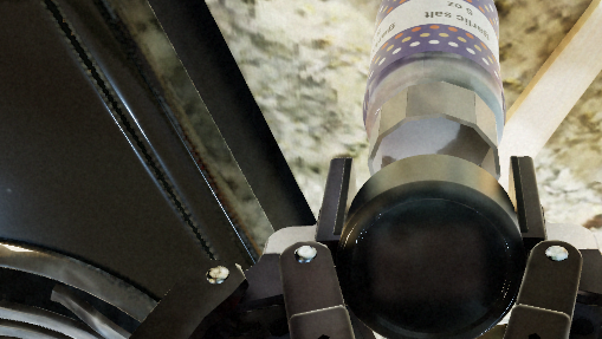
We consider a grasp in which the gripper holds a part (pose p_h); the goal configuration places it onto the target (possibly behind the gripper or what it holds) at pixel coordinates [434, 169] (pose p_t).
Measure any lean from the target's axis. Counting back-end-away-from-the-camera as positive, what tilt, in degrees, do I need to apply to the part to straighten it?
17 degrees

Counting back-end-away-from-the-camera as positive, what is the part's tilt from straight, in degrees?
-17 degrees

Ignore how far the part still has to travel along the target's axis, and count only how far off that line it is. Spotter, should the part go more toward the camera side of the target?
No

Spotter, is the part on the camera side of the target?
Yes
